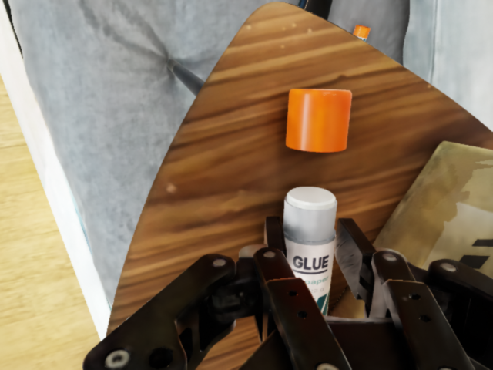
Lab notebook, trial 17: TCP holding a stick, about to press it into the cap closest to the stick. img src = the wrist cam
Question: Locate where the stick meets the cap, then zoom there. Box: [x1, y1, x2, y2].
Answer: [230, 130, 420, 320]
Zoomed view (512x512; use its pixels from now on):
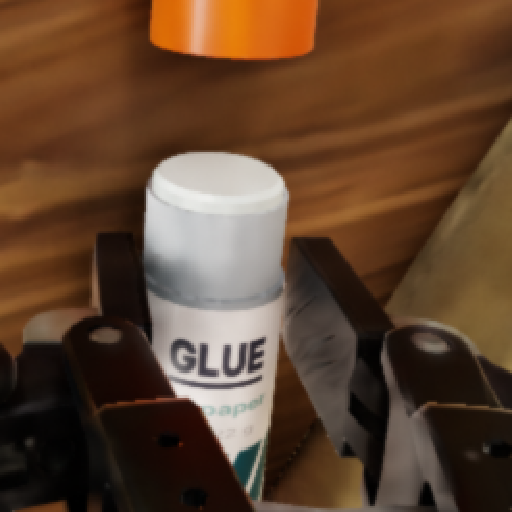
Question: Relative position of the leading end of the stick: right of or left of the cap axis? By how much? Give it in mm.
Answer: Left, 0.2 mm
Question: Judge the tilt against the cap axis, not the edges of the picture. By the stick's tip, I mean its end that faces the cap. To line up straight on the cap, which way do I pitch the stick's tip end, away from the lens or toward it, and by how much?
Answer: Away from the lens, 3°
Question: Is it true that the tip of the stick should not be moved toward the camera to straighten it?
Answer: Yes
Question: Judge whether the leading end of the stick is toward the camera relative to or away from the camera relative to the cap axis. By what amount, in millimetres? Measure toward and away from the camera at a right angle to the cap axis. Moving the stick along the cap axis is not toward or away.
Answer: Toward, 3.4 mm
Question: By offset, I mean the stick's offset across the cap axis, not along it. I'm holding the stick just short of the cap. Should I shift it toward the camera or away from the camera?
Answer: I should shift it away from the camera.
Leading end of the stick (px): [218, 171]
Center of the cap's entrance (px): [230, 43]
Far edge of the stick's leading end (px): [220, 149]
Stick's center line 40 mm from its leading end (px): [203, 369]
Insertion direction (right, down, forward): [0.02, -0.96, -0.29]
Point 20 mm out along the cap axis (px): [220, 155]
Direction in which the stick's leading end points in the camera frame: [0.01, -0.94, -0.34]
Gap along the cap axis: 21.8 mm
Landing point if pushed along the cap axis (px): [228, 47]
